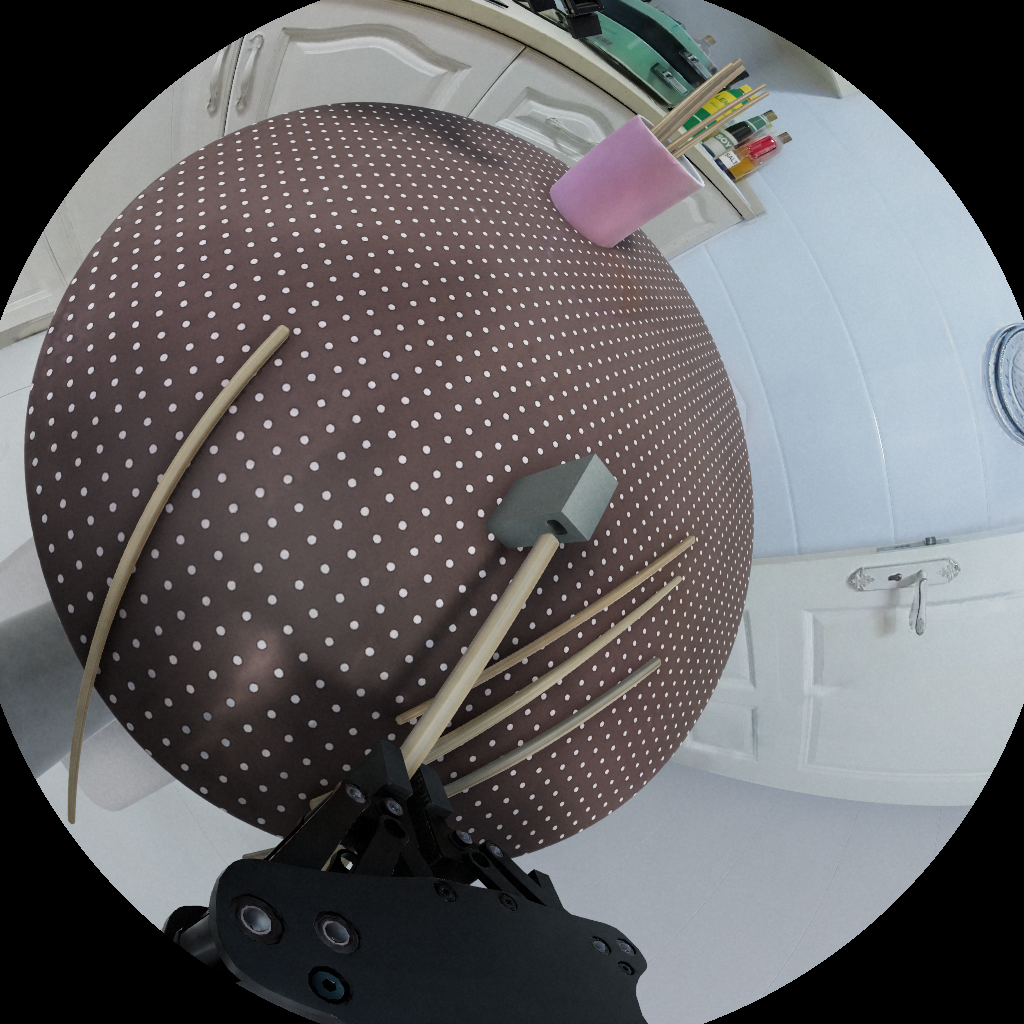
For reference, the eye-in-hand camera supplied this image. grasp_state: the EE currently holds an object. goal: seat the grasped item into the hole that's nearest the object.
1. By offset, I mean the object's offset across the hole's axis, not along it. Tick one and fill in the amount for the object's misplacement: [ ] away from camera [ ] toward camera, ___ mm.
Toward camera, 3 mm
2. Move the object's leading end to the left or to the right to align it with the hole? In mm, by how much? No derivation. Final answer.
0 mm
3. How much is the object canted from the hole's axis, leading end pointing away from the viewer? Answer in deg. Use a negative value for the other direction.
7
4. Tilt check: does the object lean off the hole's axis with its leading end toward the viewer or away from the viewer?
Away
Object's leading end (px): (551, 537)
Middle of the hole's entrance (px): (555, 527)
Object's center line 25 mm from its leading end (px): (517, 592)
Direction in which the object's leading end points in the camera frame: [0.49, -0.67, 0.56]
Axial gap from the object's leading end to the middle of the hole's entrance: 6 mm
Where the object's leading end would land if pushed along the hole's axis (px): (558, 524)
